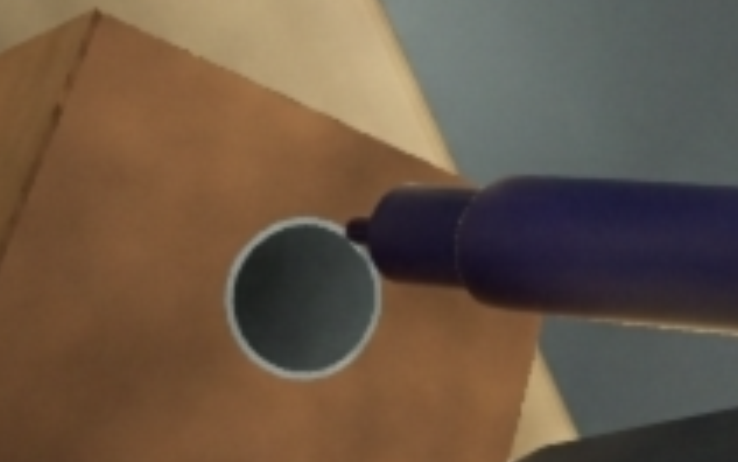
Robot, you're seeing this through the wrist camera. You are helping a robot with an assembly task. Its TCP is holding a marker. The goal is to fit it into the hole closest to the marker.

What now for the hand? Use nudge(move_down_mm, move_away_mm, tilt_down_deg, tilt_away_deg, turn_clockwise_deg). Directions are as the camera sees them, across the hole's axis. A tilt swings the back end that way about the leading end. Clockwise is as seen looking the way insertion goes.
nudge(5.4, 1.3, -14, -7, 0)
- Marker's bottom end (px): [349, 229]
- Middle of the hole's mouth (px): [306, 297]
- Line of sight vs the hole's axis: 31 deg
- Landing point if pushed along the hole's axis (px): [280, 247]
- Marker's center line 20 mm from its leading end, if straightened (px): [481, 194]
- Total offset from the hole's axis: 6 mm
